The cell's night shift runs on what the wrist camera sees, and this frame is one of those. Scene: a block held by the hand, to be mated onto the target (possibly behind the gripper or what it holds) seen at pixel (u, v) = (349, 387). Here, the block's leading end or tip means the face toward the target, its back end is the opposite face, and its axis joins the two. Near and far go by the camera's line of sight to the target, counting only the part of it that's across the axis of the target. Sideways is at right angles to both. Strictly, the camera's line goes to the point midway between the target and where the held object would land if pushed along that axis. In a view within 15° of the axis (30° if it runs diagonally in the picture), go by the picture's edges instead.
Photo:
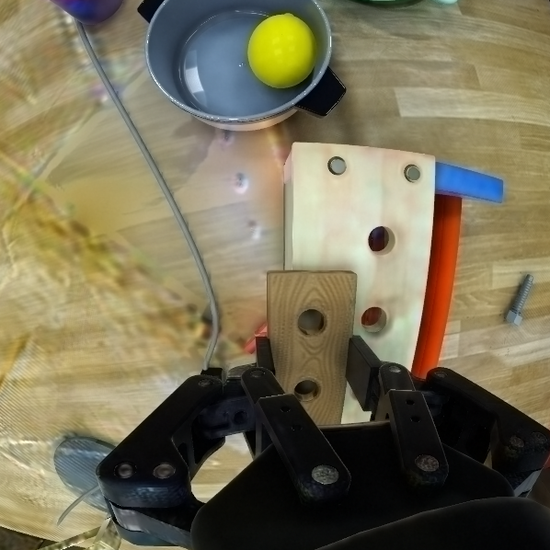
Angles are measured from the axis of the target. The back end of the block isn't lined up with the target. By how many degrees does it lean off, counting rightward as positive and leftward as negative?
+4°
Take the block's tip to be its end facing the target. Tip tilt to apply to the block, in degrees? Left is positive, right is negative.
-4°
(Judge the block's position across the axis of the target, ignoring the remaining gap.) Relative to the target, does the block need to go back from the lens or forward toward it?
Back from the lens, 29.5 mm.
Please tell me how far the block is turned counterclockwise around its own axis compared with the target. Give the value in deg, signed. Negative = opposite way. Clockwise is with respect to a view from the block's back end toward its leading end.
0
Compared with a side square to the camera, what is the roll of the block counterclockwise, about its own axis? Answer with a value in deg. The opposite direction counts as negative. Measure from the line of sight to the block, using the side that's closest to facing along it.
-22
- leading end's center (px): [307, 355]
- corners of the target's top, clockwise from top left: [291, 141], [436, 155], [364, 520], [274, 522]
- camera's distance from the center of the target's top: 19.3 cm
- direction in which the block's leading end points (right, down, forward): [0.05, -0.34, 0.94]
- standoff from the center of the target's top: 4.6 mm
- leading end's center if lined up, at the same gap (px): [351, 392]
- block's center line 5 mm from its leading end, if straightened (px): [307, 359]
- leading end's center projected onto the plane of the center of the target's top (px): [306, 351]
